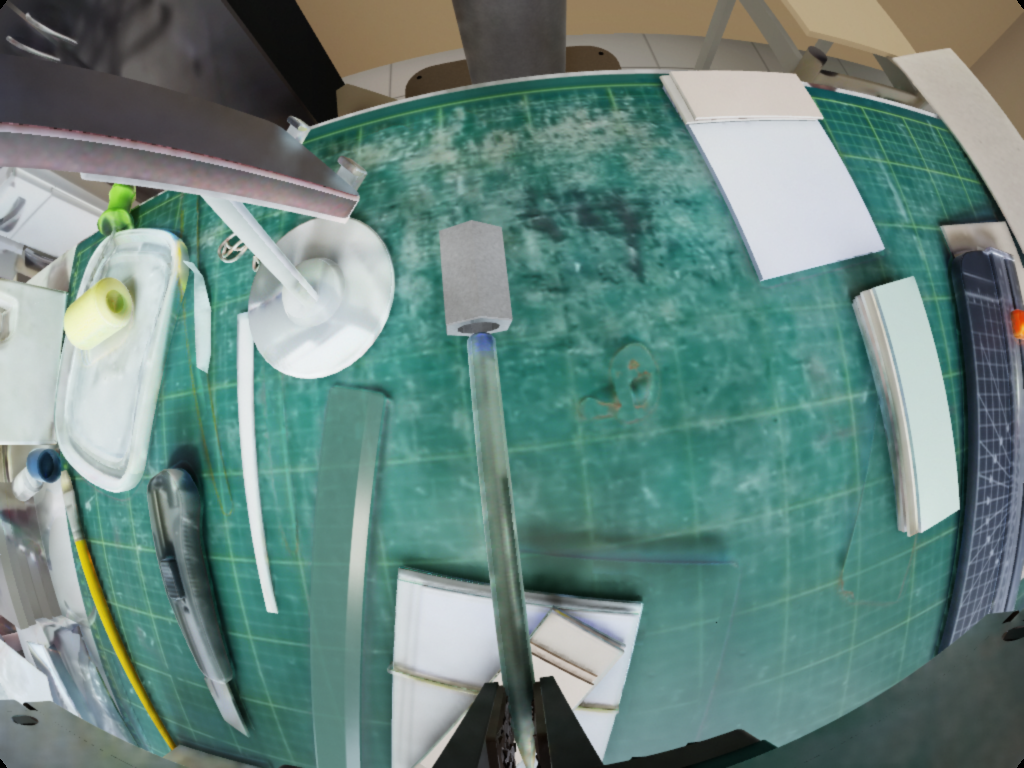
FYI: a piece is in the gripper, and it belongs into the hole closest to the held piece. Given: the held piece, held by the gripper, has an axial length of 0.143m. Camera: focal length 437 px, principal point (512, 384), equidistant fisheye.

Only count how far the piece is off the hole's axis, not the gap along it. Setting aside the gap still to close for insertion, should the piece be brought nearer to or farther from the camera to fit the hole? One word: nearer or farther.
farther

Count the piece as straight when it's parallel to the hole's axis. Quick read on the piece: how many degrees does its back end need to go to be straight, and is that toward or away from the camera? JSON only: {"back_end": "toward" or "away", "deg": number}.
{"back_end": "away", "deg": 13.5}

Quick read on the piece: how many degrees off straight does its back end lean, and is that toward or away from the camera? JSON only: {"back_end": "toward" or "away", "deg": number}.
{"back_end": "toward", "deg": 13.5}

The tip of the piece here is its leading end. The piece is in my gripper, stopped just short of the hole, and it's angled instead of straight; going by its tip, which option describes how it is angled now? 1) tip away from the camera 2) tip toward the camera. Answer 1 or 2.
1
